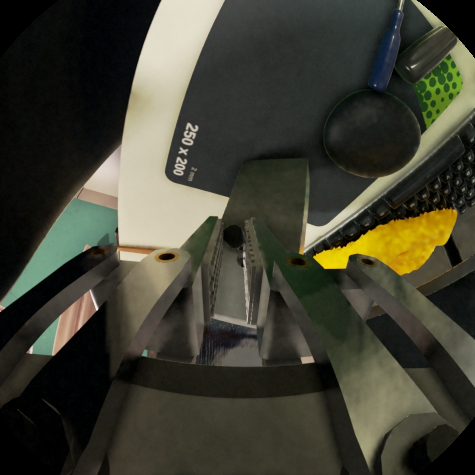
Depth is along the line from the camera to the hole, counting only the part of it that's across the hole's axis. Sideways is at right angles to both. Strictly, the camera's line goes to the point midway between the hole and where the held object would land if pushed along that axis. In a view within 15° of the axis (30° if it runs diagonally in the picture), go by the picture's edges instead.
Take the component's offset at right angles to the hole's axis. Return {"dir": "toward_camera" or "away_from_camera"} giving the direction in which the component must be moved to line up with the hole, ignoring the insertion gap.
{"dir": "toward_camera"}
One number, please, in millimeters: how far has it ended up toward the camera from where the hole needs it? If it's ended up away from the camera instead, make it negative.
-4.8 mm
